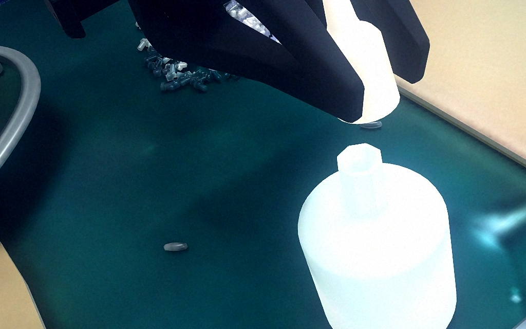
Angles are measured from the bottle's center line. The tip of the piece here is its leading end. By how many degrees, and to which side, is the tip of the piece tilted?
4° to the right

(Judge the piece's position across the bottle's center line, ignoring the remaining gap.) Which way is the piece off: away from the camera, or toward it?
toward

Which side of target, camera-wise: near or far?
Near.

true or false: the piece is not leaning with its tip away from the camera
true

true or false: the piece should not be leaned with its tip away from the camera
false

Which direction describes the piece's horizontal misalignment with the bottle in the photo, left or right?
Right

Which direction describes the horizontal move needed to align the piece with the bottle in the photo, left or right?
Left

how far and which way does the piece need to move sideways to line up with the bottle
4 mm left
